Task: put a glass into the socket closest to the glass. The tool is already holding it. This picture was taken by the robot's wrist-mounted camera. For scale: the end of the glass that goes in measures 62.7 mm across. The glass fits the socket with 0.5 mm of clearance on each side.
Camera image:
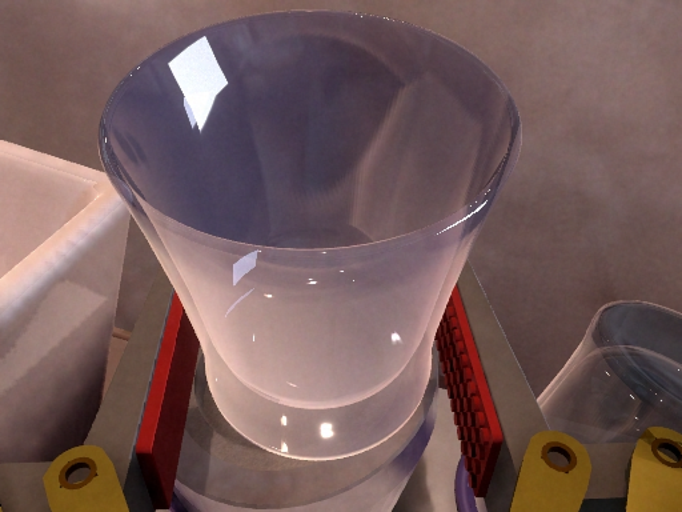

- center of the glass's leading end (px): (318, 356)
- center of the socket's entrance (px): (288, 363)
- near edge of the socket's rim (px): (308, 445)
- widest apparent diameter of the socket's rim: 194 px
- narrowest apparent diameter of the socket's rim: 149 px
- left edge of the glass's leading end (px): (209, 380)
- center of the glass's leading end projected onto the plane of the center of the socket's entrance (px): (329, 404)
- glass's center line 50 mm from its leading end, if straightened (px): (286, 219)
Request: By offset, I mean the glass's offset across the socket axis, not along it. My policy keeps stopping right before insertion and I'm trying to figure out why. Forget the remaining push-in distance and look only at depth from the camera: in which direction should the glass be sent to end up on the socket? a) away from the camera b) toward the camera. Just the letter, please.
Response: a
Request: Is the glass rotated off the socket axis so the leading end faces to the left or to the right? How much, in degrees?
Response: left, 6 degrees
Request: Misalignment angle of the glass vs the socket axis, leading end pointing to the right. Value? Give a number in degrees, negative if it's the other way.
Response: -6
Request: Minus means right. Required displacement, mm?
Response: 9 mm
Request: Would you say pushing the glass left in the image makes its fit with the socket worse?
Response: No
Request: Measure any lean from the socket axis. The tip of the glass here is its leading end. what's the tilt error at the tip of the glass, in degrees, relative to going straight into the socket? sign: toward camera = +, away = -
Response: -8°
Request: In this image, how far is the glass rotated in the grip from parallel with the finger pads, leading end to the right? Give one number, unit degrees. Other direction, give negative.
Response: 1
